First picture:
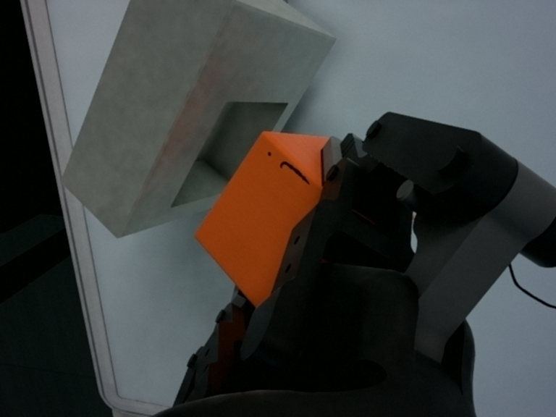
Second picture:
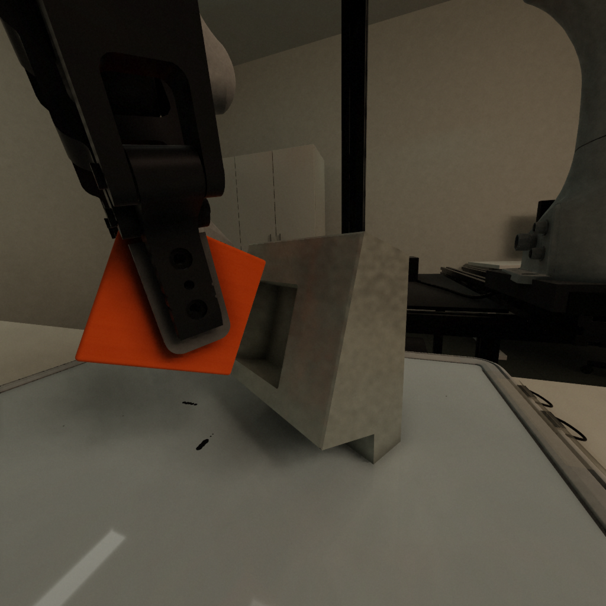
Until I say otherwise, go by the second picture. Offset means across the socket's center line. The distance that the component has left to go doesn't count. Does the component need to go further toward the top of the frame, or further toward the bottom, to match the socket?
Further toward the bottom

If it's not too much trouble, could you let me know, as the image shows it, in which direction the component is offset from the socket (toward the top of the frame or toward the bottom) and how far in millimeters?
Toward the top of the frame, 7.5 mm

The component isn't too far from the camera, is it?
No, it isn't.

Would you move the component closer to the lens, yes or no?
No

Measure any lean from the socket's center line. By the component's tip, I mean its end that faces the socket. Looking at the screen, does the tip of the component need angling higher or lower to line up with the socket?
Higher

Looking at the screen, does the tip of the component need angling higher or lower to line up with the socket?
Higher

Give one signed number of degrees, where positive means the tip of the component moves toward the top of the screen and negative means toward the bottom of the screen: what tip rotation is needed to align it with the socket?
7

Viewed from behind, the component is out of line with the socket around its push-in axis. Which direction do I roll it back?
Counterclockwise

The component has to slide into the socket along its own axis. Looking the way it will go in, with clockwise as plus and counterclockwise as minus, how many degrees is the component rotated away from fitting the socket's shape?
+2°

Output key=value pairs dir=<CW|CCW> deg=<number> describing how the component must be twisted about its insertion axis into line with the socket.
dir=CCW deg=2
